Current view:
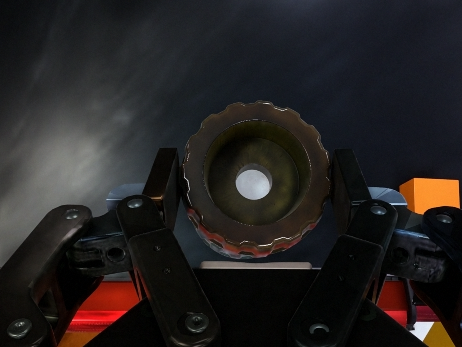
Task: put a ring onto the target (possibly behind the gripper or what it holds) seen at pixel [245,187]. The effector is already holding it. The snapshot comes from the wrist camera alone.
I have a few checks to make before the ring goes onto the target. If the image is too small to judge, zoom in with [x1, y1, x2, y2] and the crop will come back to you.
[120, 70, 360, 310]
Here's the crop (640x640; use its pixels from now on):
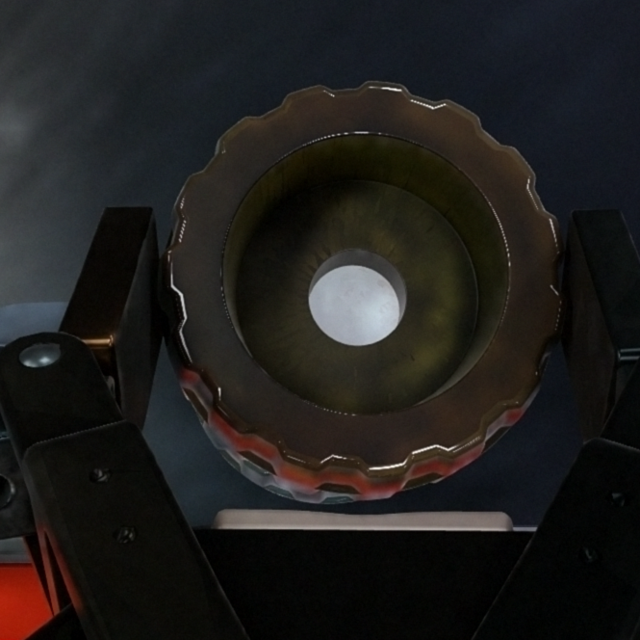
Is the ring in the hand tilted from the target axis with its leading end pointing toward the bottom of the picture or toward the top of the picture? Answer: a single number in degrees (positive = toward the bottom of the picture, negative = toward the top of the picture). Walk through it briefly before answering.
Leading end at (352, 311)
30 mm back along its center line: (364, 273)
If it were straight, that would be at (366, 278)
The difference has a component of 5.8 px toward the top of the picture
At about 6.9 px/mm, that's 5.8 / 6.9 = 0.8 mm
Its top leans asin(0.8 / 30) = 2° that way, so its leading end points toward the bottom of the picture
Answer: +2
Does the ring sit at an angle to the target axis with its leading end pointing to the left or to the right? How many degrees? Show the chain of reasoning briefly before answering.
Leading end at (352, 311)
30 mm back along its center line: (364, 273)
If it were straight, that would be at (366, 278)
The difference has a component of 1.8 px to the left
At about 7.0 px/mm, that's 1.8 / 7.0 = 0.3 mm
Its top leans asin(0.3 / 30) = 1° that way, so its leading end points to the right
Answer: 1° right
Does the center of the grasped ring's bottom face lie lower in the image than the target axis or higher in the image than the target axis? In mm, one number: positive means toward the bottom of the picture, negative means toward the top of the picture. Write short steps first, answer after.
Leading end at (352, 311), target at (336, 311)
Gap along the axis ≈ 5.8 mm
Pushed straight on, it lands at (350, 316)
Its miss has a component of 5.0 px toward the bottom of the picture
Scale that way ≈ 5.82 px/mm
Offset = 5.0 / 5.82 = 0.9 mm
Answer: +0.9
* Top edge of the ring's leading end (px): (351, 133)
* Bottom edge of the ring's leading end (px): (354, 501)
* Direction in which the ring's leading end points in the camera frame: [-0.01, 0.21, 0.98]
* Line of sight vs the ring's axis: 11°
